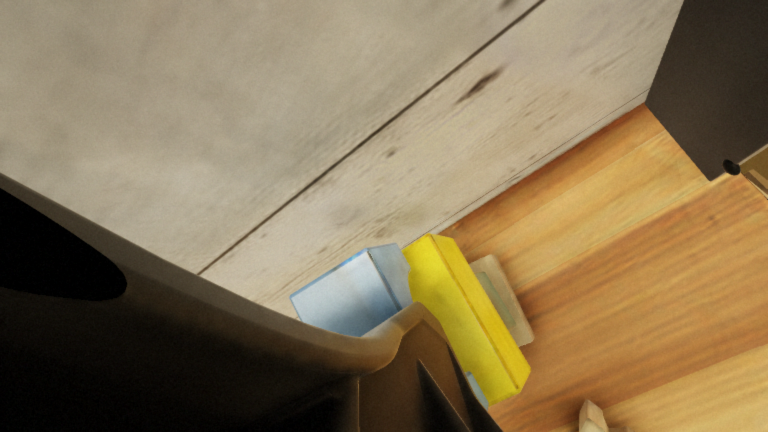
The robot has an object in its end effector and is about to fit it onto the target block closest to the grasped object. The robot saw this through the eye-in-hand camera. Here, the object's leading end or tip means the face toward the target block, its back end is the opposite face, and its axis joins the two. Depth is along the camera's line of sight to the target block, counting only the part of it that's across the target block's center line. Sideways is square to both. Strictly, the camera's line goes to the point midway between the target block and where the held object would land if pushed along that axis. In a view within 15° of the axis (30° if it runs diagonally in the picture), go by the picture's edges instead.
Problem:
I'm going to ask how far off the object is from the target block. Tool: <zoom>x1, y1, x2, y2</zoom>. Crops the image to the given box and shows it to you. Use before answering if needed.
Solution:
<zoom>210, 62, 580, 432</zoom>
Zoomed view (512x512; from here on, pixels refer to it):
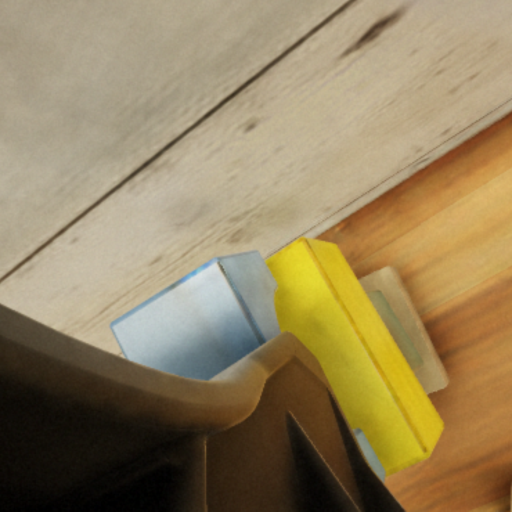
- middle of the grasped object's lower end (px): (269, 382)
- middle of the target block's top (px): (313, 364)
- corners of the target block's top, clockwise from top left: (217, 289), (302, 232), (433, 458), (325, 507)
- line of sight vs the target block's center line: 21°
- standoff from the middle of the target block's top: 6.5 mm
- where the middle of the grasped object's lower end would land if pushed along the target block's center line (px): (279, 378)

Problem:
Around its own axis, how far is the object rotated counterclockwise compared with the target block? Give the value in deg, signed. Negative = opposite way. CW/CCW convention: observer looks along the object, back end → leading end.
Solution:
-2

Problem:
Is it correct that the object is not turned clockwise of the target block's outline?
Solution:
No

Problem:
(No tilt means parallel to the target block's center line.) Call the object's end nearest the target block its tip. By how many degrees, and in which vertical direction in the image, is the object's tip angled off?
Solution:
10° up

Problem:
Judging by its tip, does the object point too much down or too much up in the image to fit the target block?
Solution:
up

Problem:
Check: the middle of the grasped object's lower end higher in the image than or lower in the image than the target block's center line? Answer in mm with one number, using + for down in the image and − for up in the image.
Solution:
0.2

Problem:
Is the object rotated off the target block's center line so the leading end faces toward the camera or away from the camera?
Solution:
away

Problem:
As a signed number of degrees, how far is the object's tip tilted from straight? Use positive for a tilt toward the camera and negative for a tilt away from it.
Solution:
-5°

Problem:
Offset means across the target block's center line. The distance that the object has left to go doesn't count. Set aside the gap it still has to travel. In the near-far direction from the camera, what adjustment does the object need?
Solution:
Move it nearer the camera.

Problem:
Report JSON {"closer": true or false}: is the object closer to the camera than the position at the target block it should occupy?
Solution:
{"closer": false}
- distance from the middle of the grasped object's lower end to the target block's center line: 10.2 mm
